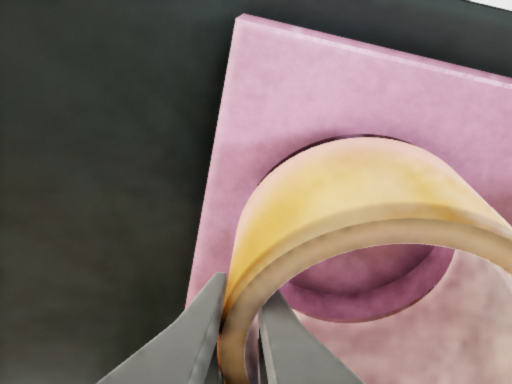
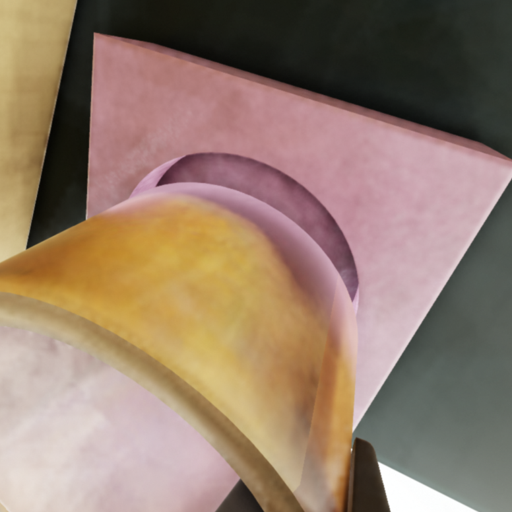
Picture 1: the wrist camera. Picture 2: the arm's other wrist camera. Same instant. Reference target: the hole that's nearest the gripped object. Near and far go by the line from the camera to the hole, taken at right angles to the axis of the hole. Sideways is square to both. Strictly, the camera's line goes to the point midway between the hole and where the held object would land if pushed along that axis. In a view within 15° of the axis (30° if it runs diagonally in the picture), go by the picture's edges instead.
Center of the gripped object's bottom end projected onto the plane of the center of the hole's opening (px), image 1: (347, 229)
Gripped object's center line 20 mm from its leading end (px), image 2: (176, 368)
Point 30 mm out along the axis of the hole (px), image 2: (177, 343)
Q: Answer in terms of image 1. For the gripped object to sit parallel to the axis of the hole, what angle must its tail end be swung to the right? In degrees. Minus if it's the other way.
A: -0.5
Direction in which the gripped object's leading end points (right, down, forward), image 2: [0.31, -0.34, 0.89]
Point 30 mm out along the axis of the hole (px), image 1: (365, 292)
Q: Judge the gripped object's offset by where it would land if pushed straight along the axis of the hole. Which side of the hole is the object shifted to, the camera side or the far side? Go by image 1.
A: The camera side, 4.4 mm.
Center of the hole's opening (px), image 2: (225, 279)
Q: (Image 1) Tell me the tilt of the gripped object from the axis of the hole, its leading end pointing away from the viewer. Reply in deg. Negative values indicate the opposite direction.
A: +0.7
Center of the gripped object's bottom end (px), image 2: (212, 315)
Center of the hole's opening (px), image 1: (350, 238)
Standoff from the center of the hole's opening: 12.9 mm
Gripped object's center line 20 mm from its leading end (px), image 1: (364, 287)
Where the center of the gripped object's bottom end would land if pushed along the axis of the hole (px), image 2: (229, 290)
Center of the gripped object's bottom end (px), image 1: (353, 249)
